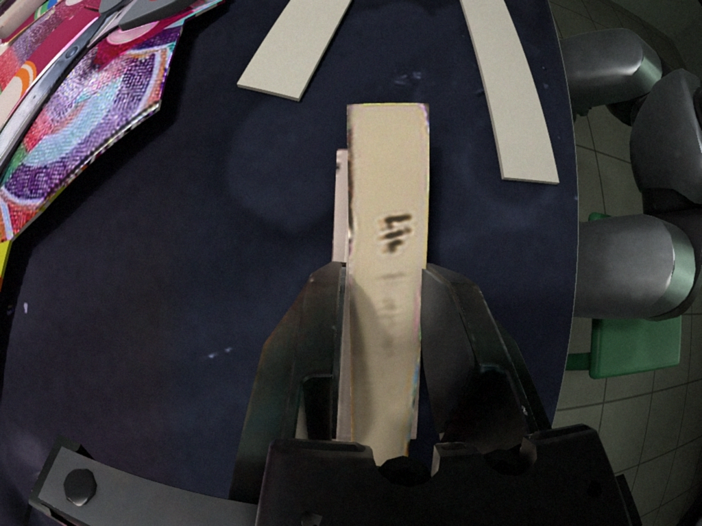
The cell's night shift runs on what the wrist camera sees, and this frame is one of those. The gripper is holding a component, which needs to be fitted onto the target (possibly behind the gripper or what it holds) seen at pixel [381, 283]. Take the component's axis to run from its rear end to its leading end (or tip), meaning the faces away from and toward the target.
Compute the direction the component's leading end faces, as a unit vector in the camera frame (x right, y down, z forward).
[-0.01, 0.11, 0.99]
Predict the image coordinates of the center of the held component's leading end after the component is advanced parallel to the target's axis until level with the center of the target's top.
(377, 286)
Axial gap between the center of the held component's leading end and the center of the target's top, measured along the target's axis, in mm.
Unclear from nearly end-on: about 11 to 24 mm. A side view would help.
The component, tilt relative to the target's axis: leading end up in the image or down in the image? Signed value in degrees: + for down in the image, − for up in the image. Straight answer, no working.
-2.3
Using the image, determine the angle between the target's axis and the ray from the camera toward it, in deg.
9.9°
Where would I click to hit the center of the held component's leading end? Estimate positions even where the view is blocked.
(384, 282)
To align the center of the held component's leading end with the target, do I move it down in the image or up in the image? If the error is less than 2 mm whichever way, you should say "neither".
neither
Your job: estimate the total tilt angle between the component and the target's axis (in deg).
3.4°
